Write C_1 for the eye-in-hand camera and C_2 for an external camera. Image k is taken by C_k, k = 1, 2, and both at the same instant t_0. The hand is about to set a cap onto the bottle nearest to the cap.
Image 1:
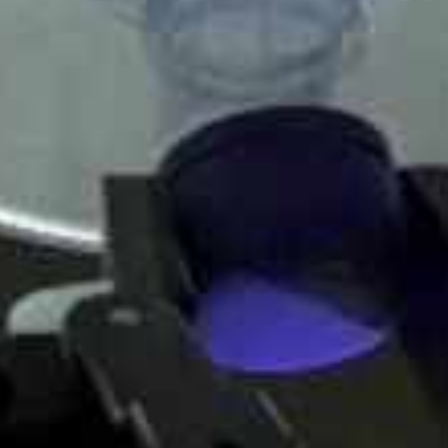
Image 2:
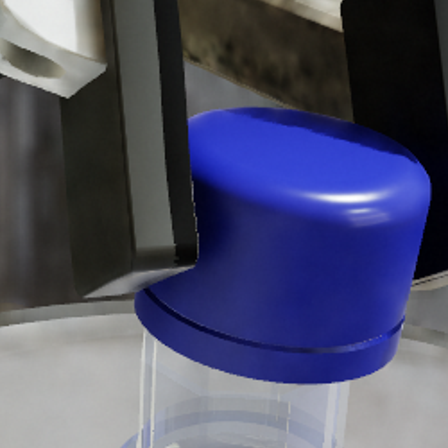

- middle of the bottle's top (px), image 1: [253, 159]
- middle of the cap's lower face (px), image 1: [273, 175]
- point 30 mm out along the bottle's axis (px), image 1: [250, 367]
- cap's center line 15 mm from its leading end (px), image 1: [288, 276]
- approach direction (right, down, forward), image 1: [0.08, -0.84, 0.54]
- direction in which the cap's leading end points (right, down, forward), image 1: [-0.05, -0.83, 0.55]
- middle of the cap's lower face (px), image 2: [265, 318]
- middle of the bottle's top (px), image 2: [245, 343]
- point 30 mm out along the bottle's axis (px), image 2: [260, 108]
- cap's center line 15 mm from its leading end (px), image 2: [287, 202]
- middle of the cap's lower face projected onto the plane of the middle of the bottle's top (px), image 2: [263, 338]
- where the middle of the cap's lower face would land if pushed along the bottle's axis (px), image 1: [273, 158]
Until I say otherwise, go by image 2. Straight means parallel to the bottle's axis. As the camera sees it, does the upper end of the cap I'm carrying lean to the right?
Yes
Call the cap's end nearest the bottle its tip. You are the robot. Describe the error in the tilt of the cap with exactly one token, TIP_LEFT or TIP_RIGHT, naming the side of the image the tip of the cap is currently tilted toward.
TIP_LEFT
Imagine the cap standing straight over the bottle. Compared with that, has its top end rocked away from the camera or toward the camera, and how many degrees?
Away from the camera, 3 degrees.
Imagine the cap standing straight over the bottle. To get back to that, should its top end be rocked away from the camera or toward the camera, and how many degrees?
Toward the camera, 3 degrees.
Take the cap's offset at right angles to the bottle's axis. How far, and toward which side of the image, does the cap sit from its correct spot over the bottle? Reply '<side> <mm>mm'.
right 2.1mm
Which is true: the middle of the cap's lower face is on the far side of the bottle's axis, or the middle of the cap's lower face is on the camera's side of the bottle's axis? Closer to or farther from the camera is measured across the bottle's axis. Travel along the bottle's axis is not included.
far side
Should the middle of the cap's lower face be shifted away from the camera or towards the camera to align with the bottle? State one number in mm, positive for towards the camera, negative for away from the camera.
1.5
